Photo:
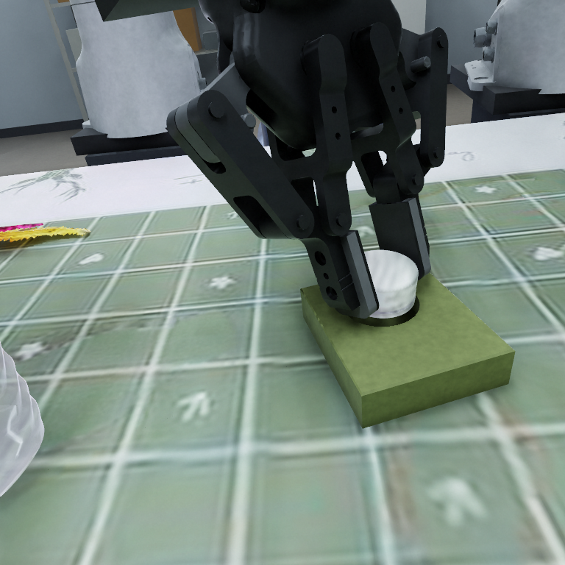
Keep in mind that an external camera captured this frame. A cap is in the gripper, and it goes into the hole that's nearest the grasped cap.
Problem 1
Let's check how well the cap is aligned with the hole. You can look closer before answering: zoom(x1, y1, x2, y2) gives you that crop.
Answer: zoom(290, 220, 430, 360)
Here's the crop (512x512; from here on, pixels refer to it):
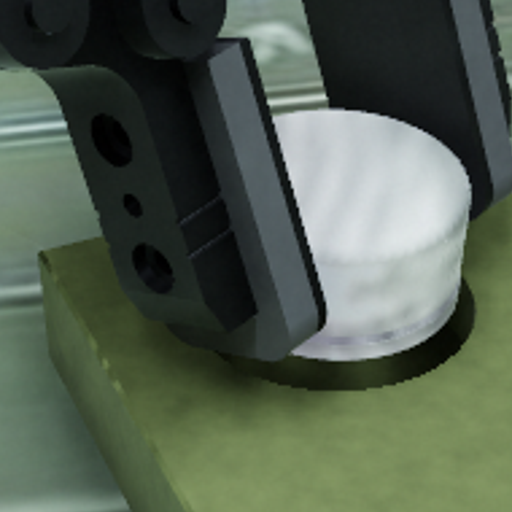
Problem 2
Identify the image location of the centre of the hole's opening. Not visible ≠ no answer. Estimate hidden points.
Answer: [332, 304]
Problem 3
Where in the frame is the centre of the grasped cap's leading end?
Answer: [330, 278]
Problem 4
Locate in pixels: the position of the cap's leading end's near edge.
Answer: [329, 360]
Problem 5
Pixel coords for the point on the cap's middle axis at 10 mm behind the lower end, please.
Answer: [335, 215]
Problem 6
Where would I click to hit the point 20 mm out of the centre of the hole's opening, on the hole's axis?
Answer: [332, 170]
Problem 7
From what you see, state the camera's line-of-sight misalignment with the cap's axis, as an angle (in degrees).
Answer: 51
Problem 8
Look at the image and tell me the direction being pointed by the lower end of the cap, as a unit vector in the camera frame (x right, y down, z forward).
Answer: [0.06, 0.80, 0.60]
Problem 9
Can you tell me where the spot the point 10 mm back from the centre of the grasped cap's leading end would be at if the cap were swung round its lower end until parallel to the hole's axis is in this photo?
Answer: [330, 212]
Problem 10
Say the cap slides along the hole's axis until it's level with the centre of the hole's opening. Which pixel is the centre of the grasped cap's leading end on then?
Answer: [330, 304]
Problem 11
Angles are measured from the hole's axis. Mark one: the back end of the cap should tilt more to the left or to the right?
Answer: left
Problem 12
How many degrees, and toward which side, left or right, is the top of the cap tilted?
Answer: 4 degrees, right
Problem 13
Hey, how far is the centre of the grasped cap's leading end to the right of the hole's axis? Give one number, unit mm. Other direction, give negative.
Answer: 0
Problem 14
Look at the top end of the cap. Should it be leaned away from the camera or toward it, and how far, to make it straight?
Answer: Away from the camera, 4 degrees
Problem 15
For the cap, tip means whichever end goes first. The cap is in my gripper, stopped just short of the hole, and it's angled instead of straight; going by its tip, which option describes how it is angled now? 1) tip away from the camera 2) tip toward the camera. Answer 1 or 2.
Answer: 1
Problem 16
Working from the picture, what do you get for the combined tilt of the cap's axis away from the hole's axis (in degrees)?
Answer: 5
